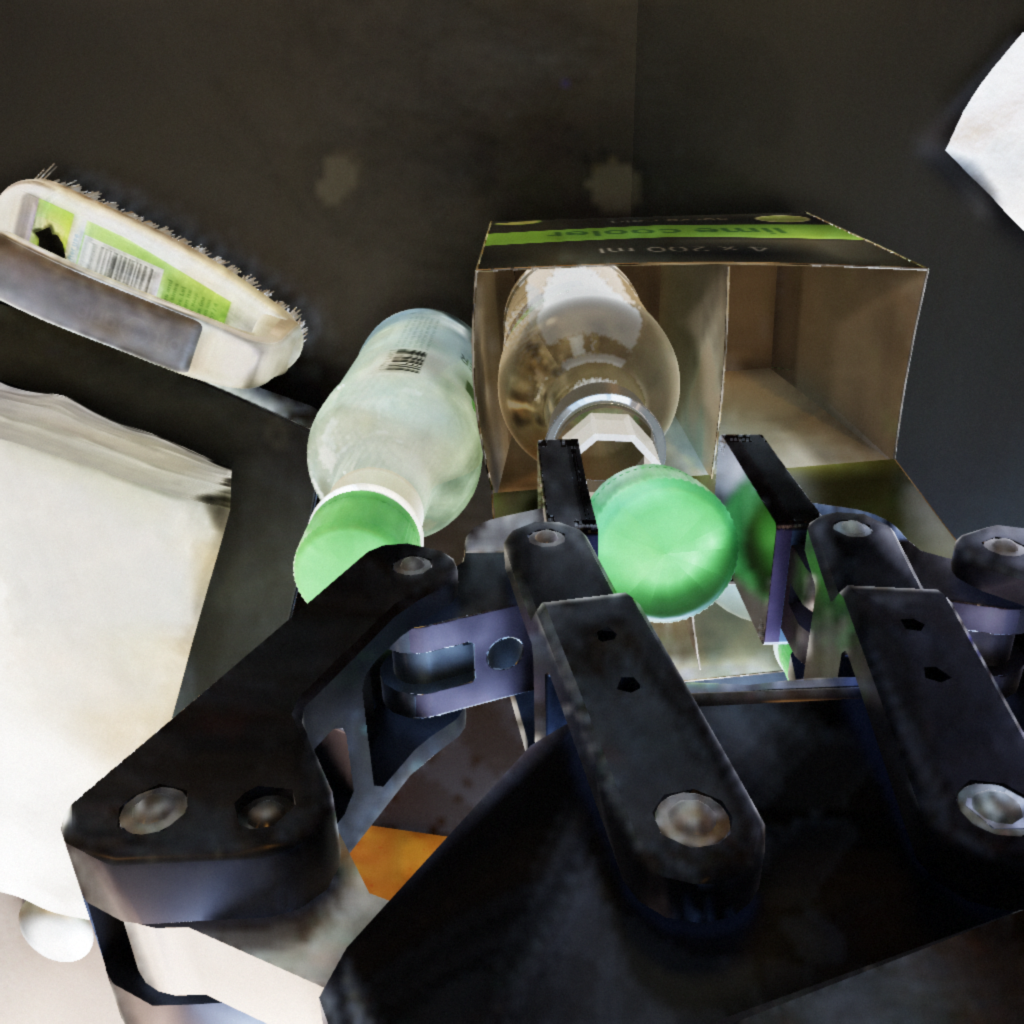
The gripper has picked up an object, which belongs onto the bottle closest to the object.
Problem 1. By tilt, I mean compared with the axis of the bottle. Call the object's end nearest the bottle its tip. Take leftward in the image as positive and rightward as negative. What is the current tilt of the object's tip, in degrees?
5°

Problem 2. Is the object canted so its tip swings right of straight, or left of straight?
Left

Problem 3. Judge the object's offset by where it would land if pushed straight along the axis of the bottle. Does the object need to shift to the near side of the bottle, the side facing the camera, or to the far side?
near

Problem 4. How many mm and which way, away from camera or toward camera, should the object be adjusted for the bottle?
5.3 mm toward the camera.

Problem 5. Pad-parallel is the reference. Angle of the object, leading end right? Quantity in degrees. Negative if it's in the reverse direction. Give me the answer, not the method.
0

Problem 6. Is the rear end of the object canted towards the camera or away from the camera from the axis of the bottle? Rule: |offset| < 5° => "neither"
Towards

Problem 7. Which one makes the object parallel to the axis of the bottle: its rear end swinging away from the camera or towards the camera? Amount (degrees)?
Away, 12°
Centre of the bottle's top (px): (611, 480)
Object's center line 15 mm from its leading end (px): (663, 550)
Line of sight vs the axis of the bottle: 22°
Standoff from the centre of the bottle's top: 16.7 mm
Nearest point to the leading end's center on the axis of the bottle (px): (619, 513)
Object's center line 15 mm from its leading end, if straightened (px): (660, 569)
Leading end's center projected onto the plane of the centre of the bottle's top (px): (638, 497)
